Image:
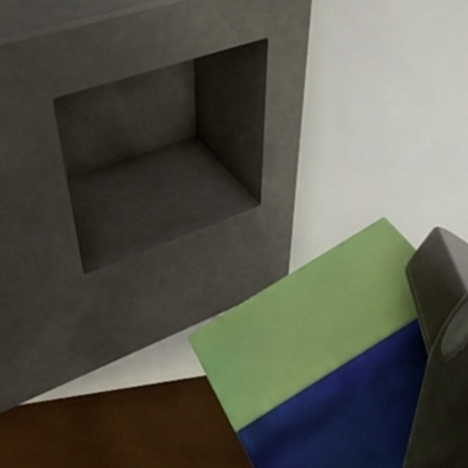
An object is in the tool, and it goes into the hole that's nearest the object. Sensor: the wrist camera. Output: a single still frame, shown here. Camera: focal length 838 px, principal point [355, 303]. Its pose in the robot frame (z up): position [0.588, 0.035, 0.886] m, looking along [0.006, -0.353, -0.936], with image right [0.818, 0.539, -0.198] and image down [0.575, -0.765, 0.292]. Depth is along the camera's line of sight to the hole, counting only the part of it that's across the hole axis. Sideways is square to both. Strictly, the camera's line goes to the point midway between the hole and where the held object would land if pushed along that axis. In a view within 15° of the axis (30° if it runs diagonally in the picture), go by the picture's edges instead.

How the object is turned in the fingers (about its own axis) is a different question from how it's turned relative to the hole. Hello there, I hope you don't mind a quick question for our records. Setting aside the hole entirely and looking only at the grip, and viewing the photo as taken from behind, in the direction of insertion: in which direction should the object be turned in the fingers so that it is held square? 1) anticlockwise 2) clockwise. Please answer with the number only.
1
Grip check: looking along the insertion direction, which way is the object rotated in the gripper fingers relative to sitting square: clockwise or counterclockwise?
Clockwise
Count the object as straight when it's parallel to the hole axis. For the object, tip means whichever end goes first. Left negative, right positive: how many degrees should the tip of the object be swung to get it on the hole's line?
-4°
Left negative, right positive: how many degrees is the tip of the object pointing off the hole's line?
4°
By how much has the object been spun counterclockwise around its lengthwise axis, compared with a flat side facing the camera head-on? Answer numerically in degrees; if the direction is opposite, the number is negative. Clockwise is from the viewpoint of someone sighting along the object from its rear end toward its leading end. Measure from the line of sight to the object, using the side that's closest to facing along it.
-4
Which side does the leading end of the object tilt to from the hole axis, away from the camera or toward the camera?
away
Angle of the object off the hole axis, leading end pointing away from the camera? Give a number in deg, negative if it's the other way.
16
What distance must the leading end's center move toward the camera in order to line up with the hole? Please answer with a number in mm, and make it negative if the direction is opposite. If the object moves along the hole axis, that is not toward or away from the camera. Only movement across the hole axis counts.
14.9
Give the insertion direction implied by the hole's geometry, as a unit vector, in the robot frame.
[-0.86, 0.00, -0.52]
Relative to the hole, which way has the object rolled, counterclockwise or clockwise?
counterclockwise
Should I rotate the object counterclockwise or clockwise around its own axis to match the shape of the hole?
clockwise
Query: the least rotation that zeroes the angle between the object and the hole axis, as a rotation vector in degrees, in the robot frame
[2, 16, -3]
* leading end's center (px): [324, 344]
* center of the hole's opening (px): [172, 160]
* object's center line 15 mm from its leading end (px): [370, 409]
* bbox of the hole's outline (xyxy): [52, 37, 268, 274]
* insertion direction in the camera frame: [-0.60, -0.64, 0.48]
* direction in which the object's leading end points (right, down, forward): [-0.44, -0.56, 0.70]
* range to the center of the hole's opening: 13.4 cm
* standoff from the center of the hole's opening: 33.7 mm
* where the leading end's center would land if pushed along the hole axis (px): [209, 212]
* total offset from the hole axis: 14.9 mm
